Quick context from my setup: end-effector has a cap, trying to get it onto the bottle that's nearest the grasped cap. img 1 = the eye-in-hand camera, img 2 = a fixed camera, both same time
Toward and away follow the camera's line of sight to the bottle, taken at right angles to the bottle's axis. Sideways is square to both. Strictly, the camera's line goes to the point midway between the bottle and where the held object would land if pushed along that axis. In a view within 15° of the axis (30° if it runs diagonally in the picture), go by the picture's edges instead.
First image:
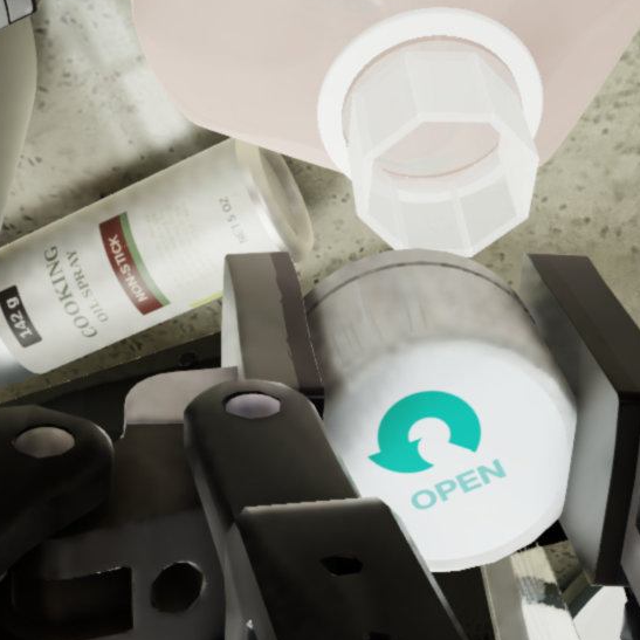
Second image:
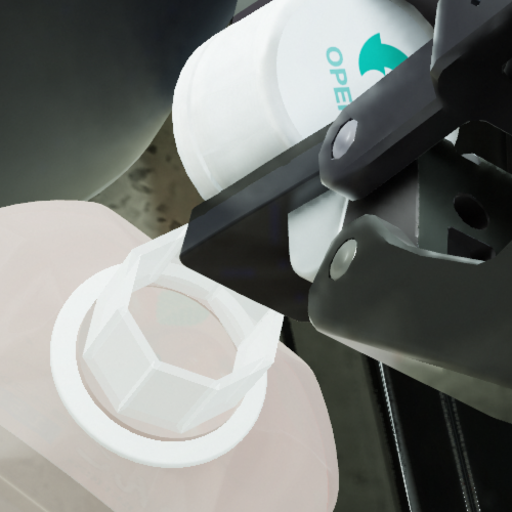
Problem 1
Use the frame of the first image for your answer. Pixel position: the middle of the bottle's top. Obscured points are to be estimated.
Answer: [446, 188]
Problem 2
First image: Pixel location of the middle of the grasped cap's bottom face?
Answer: [405, 369]
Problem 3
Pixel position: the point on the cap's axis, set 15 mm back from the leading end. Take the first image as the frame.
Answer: [427, 433]
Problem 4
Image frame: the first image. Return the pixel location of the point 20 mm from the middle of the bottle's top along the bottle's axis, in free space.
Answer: [468, 275]
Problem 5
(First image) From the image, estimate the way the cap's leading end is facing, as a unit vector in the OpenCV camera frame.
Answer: [0.03, -0.42, 0.91]
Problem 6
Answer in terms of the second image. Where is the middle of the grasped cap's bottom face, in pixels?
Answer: [273, 136]
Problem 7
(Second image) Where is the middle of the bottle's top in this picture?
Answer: [202, 305]
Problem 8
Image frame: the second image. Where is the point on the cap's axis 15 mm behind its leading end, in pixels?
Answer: [336, 95]
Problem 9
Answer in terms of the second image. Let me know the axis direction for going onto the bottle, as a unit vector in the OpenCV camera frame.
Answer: [-0.31, 0.43, 0.85]
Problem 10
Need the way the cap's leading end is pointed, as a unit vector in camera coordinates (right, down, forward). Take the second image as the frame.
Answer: [-0.50, 0.33, 0.80]
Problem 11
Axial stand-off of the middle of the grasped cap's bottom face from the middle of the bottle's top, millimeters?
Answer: 34 mm
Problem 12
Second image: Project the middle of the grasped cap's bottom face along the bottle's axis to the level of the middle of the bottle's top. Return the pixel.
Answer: [192, 241]
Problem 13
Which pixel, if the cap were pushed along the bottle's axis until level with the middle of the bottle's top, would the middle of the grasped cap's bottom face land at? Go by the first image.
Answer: [377, 209]
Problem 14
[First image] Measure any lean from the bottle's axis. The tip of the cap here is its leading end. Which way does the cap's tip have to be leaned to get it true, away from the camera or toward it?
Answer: Toward
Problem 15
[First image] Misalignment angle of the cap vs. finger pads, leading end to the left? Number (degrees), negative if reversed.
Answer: 0
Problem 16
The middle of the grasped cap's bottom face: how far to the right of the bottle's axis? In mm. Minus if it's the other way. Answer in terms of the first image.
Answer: -10
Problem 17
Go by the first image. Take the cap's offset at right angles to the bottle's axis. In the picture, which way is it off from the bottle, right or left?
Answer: left
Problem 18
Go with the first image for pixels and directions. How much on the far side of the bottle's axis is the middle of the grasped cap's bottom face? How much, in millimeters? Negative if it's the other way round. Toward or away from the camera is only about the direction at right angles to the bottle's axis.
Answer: 1
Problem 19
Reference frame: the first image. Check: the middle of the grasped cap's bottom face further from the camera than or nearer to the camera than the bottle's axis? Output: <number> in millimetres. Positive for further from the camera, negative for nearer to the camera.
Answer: 1
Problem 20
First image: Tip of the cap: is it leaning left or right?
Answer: Left.
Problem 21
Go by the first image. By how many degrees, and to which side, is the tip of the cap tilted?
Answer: 4° to the left
